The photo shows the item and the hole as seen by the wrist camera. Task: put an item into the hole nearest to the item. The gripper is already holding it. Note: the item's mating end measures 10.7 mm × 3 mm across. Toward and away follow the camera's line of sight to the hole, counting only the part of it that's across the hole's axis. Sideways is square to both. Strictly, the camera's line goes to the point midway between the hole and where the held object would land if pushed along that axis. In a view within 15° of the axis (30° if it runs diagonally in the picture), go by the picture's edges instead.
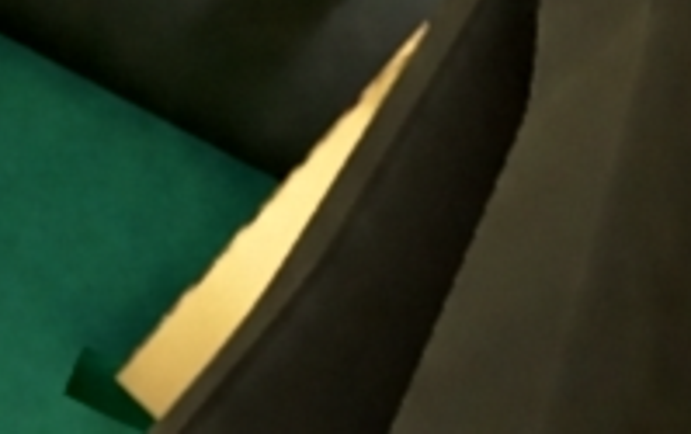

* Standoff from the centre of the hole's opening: 2 mm
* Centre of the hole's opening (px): [133, 398]

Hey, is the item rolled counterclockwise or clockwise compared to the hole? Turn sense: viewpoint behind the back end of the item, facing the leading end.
Clockwise
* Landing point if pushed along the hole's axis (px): [153, 420]

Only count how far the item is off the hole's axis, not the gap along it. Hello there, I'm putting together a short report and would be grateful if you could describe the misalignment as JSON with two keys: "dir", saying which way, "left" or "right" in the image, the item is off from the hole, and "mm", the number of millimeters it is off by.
{"dir": "right", "mm": 3}

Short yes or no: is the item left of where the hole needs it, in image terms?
No
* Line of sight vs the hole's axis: 33 deg
